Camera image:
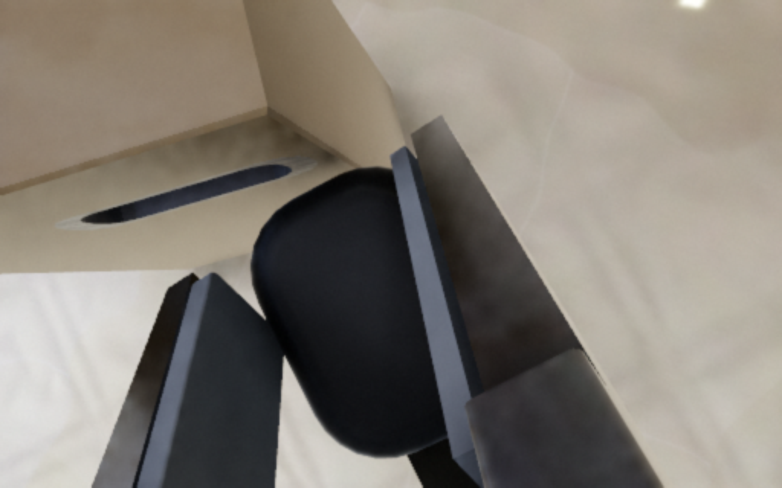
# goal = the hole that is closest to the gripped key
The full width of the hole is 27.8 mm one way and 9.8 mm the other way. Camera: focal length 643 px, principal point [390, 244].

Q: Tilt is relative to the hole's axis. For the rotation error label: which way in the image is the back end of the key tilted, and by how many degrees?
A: Right, 12.9°
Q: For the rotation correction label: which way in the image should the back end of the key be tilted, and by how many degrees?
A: Left, 12.9°
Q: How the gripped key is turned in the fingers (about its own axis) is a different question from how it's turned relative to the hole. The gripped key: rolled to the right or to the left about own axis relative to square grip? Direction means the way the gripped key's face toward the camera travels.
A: right
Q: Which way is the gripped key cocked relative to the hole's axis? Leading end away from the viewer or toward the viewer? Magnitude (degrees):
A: toward, 0.2°
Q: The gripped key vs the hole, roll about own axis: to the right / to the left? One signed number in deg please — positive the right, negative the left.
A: 1.3
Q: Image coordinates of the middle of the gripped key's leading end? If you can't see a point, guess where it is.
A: [317, 187]
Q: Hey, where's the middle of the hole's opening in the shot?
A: [187, 195]
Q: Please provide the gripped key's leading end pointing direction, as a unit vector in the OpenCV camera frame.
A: [-0.45, -0.89, 0.02]
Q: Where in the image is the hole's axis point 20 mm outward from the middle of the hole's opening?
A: [221, 348]
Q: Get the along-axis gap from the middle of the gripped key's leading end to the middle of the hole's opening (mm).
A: 3 mm
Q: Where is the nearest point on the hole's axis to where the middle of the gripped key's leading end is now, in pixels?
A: [192, 216]
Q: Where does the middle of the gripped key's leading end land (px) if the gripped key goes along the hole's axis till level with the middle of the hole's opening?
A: [312, 166]
